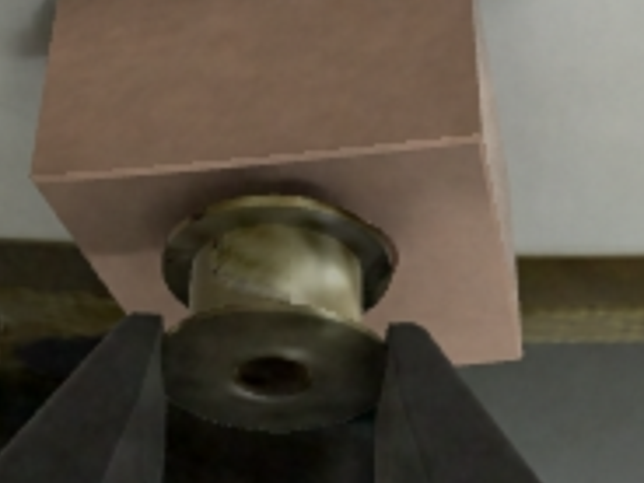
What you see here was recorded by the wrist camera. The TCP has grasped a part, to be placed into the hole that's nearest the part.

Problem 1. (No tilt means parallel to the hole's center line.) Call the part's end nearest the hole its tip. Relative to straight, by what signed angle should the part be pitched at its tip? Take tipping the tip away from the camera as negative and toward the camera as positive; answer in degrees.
+7°
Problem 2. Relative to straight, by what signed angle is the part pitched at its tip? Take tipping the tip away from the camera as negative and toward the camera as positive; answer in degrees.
-7°
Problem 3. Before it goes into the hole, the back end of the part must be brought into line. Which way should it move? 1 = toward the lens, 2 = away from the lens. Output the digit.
2
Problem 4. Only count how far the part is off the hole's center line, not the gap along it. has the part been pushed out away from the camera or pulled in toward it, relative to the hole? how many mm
pulled in toward the camera, 9 mm
